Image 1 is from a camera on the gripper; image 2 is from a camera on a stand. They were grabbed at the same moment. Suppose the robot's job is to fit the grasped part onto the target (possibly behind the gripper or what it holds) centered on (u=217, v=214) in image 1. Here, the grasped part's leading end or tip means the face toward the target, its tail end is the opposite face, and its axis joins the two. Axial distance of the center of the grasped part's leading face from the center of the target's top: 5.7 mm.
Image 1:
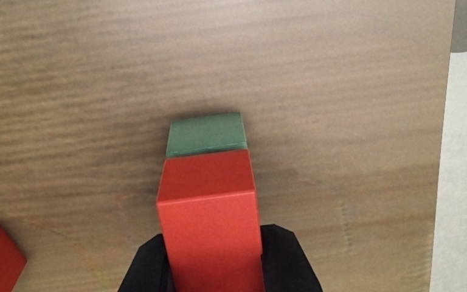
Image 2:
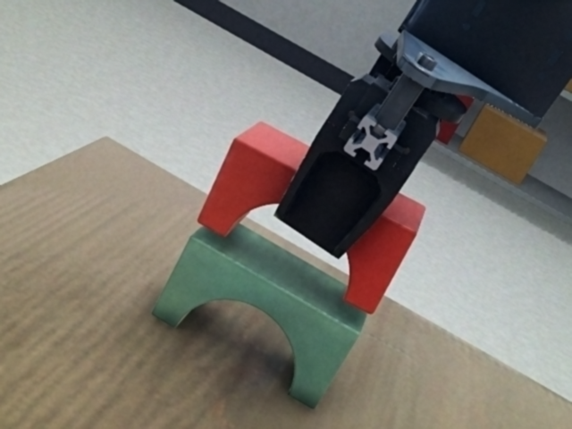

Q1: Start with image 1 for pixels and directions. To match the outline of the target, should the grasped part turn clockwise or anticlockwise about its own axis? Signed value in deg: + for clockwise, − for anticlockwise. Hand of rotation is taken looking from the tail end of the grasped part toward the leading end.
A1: 0

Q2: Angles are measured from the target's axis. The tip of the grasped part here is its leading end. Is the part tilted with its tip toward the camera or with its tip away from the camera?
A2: It's tilted 2° with its tip away from the camera.

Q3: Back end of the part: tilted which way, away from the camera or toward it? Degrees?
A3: Toward the camera, 2°
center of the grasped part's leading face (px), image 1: [217, 222]
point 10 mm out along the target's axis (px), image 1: [218, 229]
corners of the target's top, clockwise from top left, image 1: [164, 153], [247, 141], [262, 266], [191, 275]
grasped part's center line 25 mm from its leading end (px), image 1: [218, 266]
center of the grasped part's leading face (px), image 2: [293, 254]
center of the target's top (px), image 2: [285, 268]
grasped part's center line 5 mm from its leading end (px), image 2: [300, 240]
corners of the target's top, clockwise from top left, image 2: [189, 234], [217, 209], [374, 300], [361, 334]
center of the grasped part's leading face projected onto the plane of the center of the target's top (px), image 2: [285, 268]
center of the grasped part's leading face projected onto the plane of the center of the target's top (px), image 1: [217, 214]
